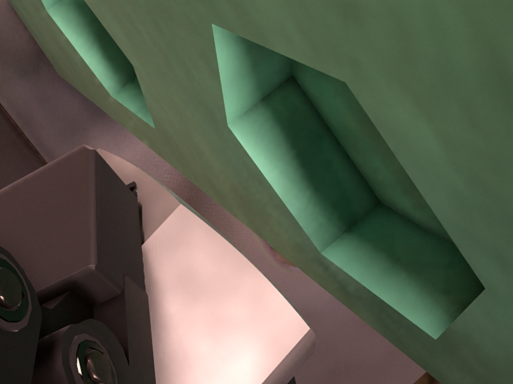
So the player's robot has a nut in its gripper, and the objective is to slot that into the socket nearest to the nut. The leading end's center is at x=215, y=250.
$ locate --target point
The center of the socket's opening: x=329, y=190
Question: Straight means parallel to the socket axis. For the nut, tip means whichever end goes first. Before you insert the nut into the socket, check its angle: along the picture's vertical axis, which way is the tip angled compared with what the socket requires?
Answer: Up

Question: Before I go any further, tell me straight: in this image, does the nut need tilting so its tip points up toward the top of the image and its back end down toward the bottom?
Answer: No

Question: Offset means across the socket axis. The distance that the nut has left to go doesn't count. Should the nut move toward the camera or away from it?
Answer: toward

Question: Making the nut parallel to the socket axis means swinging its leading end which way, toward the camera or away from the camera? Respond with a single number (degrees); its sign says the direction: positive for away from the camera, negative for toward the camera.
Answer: 2
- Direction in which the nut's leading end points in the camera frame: [0.67, -0.73, 0.12]
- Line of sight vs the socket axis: 72 deg

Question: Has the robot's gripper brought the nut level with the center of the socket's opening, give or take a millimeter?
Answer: No
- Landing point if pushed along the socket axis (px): x=288, y=190
